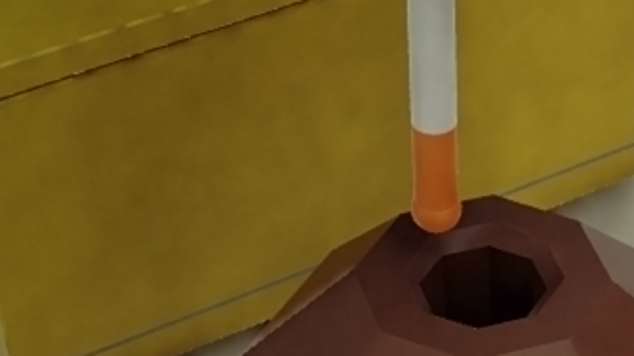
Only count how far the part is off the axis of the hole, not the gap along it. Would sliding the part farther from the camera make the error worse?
Yes
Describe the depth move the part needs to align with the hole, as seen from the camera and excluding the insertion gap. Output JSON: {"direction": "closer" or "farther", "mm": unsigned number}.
{"direction": "closer", "mm": 3.6}
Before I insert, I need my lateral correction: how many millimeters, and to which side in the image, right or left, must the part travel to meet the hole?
4.0 mm, right
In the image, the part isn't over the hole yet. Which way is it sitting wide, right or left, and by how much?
Left, 4.0 mm
